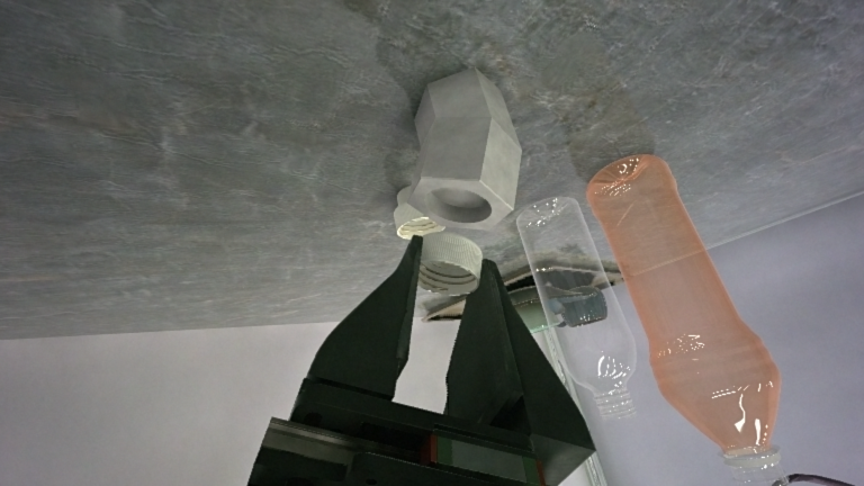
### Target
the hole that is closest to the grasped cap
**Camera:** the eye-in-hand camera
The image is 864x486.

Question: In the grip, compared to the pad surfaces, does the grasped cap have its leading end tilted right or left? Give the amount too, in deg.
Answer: 0 deg

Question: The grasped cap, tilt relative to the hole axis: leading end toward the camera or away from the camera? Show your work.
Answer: Leading end at (448, 250)
10 mm back along its center line: (444, 270)
If it were straight, that would be at (443, 271)
The difference has a component of 1.2 px toward the camera
At about 0.8 px/mm, that's 1.2 / 0.8 = 1.5 mm
Its back end leans asin(1.5 / 10) = 9° that way, so its leading end points away from the camera
So: away
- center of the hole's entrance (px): (457, 206)
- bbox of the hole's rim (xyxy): [424, 187, 491, 222]
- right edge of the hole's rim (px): (491, 213)
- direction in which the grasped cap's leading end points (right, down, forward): [0.18, -0.83, 0.53]
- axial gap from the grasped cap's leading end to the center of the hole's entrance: 21.6 mm
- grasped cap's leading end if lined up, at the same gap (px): (448, 250)
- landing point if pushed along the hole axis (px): (457, 206)
